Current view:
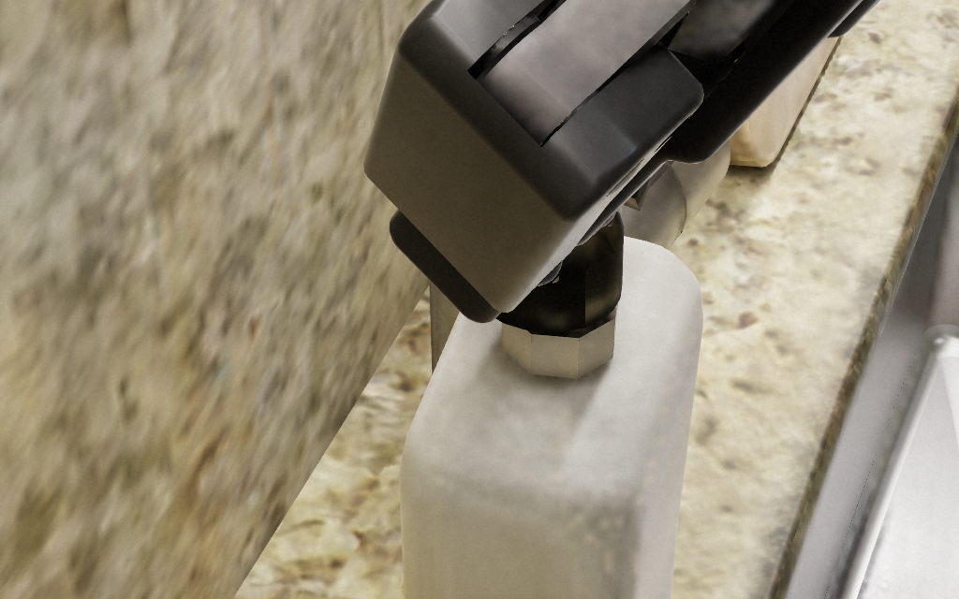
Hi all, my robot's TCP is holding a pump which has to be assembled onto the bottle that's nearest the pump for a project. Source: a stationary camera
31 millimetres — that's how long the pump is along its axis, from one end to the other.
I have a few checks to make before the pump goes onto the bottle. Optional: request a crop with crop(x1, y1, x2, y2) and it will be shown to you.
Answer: crop(410, 140, 680, 410)
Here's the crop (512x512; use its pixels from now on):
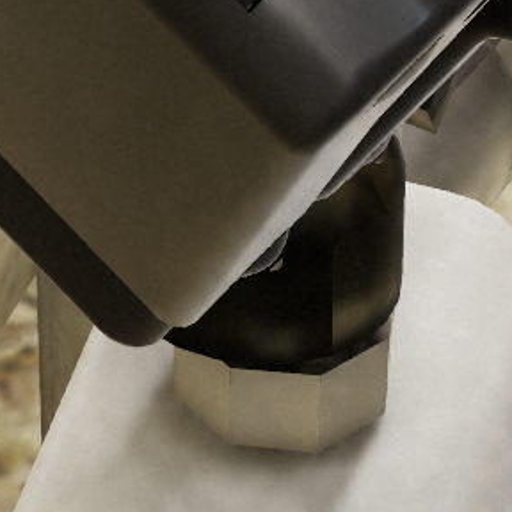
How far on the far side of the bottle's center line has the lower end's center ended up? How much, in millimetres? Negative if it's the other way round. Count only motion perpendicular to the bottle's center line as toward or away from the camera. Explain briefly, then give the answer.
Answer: Lower end at [252, 273], bottle at [285, 298]
Gap along the axis ≈ 2.0 mm
Pushed straight on, it lands at [252, 290]
Its miss has a component of 6.8 px away from the camera
Scale that way ≈ 7.86 px/mm
Offset = 6.8 / 7.86 = 0.9 mm
Answer: 0.9
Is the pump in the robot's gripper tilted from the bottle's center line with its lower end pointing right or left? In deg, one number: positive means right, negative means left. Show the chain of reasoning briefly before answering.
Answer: Lower end at [252, 273]
10 mm back along its center line: [252, 183]
If it were straight, that would be at [255, 185]
The difference has a component of 2.2 px left
At about 11.93 px/mm, that's 2.2 / 11.93 = 0.2 mm
Its back end leans asin(0.2 / 10) = 1° that way, so its lower end points right
Answer: 1
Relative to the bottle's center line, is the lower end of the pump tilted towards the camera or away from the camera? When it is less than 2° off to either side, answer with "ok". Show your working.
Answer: If it were straight, the pump would be seen about 48° from end-on
It's seen about 49° from end-on
Its back end leans 49 - 48 = 1° away from the camera, so its lower end points towards the camera
Answer: ok
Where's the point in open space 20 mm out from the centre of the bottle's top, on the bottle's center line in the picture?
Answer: [292, 118]
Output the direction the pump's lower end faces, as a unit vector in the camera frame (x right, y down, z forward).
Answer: [0.02, 0.75, 0.66]
